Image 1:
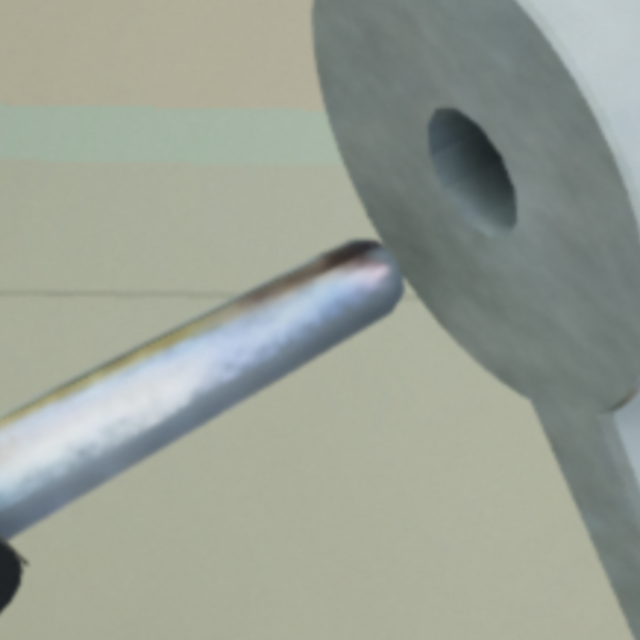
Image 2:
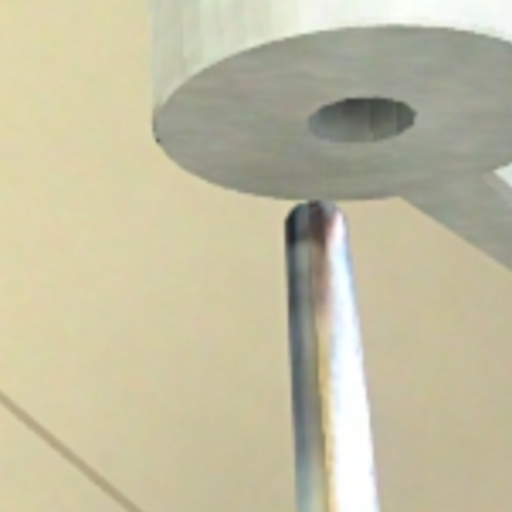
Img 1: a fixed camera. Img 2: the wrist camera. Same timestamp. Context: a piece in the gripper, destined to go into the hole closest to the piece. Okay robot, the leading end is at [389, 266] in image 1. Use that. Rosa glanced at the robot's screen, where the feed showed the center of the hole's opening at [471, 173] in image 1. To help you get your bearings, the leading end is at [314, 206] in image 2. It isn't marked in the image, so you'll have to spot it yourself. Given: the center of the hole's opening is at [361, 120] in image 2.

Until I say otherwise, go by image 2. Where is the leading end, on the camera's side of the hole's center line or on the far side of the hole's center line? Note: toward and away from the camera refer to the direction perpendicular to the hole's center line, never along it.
far side

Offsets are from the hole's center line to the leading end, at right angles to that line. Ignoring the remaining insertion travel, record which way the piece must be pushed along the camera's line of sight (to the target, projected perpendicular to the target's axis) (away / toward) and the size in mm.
Toward, 9.3 mm
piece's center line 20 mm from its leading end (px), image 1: [182, 379]
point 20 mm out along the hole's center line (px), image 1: [262, 283]
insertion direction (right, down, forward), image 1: [0.73, -0.42, 0.53]
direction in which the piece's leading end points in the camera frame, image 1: [0.73, -0.42, 0.54]
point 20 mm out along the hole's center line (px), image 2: [375, 296]
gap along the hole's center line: 5.6 mm
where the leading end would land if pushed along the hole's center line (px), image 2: [310, 160]
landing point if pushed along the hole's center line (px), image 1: [443, 236]
